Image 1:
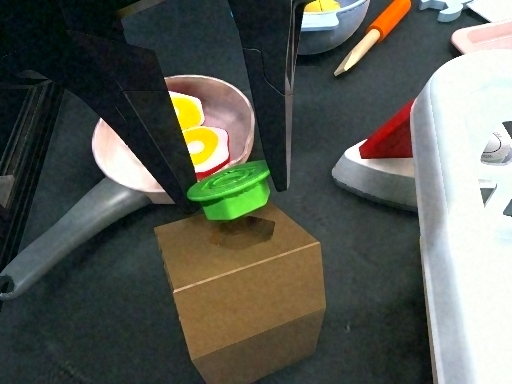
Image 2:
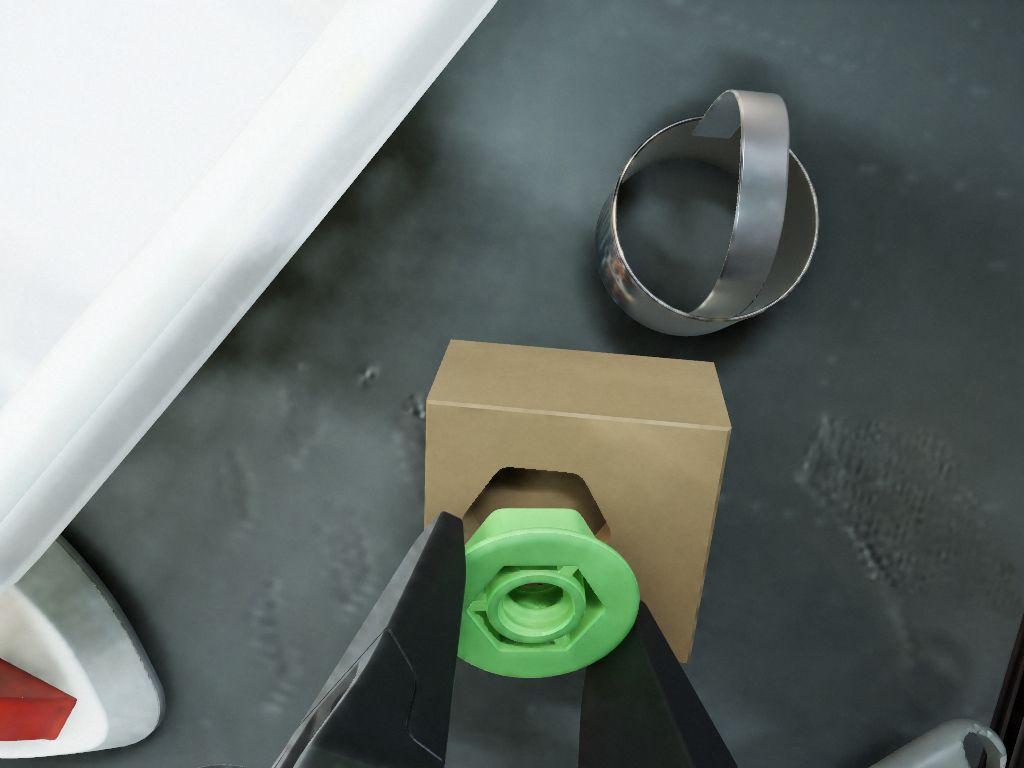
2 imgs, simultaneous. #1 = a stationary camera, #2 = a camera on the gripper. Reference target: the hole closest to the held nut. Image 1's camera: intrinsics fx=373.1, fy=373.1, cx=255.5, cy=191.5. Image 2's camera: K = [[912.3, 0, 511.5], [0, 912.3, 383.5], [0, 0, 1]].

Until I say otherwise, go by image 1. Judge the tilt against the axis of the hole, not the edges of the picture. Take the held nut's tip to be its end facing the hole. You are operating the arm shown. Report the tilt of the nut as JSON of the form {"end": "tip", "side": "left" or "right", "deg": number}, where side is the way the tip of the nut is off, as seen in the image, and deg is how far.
{"end": "tip", "side": "right", "deg": 10}
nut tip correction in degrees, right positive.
-10
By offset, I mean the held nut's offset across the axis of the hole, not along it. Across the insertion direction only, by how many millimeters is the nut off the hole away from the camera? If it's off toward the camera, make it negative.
-2 mm
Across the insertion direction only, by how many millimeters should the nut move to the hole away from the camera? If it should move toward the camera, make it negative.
+2 mm
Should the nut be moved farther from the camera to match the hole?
Yes
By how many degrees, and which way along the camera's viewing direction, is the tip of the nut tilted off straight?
6° toward the camera
